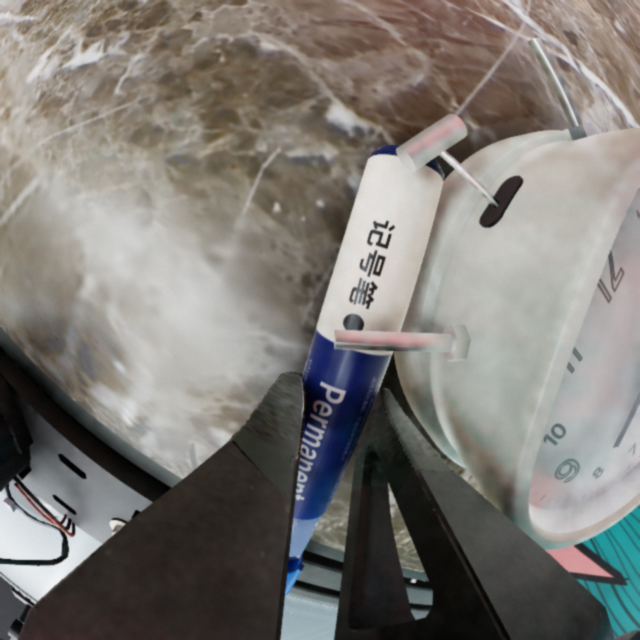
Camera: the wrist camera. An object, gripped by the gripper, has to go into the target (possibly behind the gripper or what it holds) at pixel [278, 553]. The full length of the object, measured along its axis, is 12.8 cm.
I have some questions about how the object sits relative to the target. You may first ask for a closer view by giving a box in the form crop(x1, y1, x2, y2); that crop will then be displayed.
crop(160, 400, 380, 620)
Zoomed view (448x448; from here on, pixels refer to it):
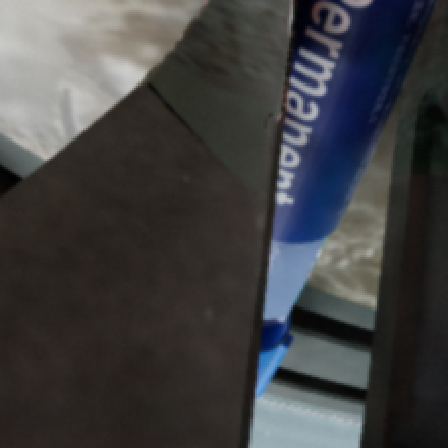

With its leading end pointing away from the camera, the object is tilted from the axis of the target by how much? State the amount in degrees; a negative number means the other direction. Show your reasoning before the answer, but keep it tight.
Leading end at (248, 288)
50 mm back along its center line: (323, 92)
If it were straight, that would be at (330, 90)
The difference has a component of 4.8 px nearer to the camera
At about 3.99 px/mm, that's 4.8 / 3.99 = 1.2 mm
Its tail end leans asin(1.2 / 50) = 1° that way, so its leading end points further from the camera
Answer: +1

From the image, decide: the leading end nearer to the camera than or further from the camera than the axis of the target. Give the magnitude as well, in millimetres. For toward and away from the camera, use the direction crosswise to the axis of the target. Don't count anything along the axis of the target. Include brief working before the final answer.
Leading end at (248, 288), target at (240, 312)
Gap along the axis ≈ 12.1 mm
Pushed straight in, it lands at (235, 320)
Its miss has a component of 9.4 px nearer to the camera
Scale that way ≈ 3.89 px/mm
Offset = 9.4 / 3.89 = 2.4 mm
Answer: nearer, 2.4 mm

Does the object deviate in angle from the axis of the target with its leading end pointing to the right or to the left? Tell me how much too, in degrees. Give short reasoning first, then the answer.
Leading end at (248, 288)
50 mm back along its center line: (323, 92)
If it were straight, that would be at (330, 90)
The difference has a component of 6.0 px to the left
At about 7.21 px/mm, that's 6.0 / 7.21 = 0.8 mm
Its tail end leans asin(0.8 / 50) = 1° that way, so its leading end points to the right
Answer: right, 1 degree

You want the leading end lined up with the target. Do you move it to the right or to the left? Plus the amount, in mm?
right, 0.3 mm
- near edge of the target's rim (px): (224, 347)
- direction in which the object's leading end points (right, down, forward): [-0.27, 0.93, 0.24]
